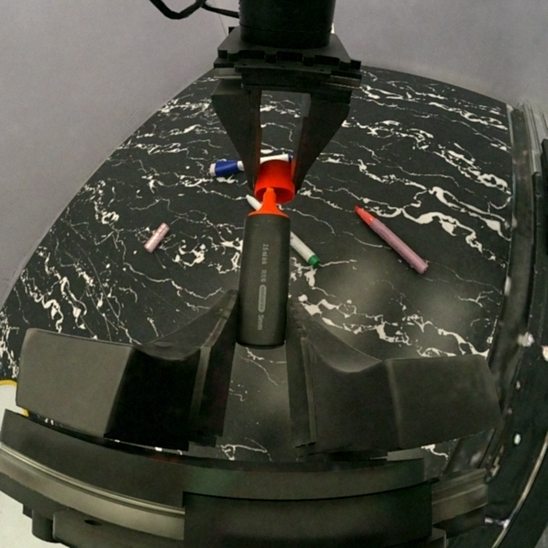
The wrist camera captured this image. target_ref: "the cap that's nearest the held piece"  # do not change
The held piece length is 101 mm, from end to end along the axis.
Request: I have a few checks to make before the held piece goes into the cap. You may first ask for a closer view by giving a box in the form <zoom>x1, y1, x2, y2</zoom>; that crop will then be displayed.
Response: <zoom>220, 140, 320, 240</zoom>
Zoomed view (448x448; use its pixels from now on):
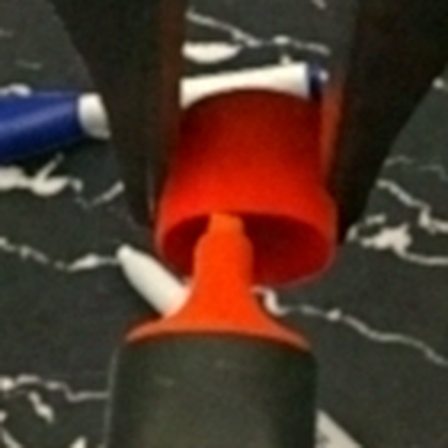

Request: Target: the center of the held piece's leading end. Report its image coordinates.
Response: (226, 213)

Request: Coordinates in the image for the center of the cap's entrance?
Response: (245, 249)

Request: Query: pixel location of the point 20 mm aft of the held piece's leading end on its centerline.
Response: (218, 322)

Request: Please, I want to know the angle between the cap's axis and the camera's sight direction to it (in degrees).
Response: 45

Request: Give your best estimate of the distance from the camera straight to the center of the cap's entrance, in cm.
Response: 19.6 cm

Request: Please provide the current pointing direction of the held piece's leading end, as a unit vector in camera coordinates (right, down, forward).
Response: [0.05, -0.91, 0.42]

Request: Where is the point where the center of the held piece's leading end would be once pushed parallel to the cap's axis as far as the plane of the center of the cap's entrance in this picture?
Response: (227, 200)

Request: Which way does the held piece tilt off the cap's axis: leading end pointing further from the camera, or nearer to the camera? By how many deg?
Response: 5 degrees nearer

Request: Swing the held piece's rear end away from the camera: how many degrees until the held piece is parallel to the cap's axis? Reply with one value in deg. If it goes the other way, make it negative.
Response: -5

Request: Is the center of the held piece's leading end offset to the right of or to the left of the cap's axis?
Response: Left

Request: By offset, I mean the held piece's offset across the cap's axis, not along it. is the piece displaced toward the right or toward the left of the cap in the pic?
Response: toward the left

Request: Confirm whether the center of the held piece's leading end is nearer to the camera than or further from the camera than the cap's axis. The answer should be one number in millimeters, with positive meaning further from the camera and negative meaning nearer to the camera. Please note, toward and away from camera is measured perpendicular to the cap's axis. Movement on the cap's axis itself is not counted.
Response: -10

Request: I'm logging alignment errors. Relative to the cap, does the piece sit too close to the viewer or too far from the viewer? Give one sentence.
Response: It sits too close to the viewer.

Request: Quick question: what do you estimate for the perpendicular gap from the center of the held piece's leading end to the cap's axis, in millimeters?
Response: 11
